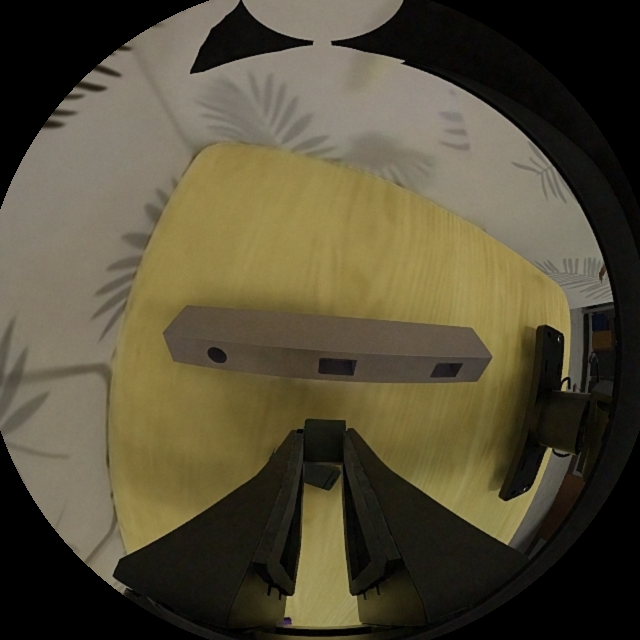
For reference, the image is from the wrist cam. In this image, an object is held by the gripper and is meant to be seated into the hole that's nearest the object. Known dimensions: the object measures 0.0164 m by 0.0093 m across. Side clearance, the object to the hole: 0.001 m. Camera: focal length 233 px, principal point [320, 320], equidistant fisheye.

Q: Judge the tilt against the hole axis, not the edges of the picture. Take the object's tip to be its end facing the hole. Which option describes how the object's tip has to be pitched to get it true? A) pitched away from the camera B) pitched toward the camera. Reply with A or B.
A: A
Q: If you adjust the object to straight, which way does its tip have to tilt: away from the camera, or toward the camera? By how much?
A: Away from the camera, 14 degrees
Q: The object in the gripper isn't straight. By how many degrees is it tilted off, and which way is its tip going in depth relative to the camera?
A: 14°, tip toward the camera
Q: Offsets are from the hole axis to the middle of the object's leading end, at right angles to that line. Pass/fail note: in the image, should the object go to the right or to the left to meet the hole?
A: To the right
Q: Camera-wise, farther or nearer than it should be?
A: Farther
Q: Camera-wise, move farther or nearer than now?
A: Nearer
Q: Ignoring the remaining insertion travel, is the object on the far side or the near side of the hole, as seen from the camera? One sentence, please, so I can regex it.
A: It is on the far side.
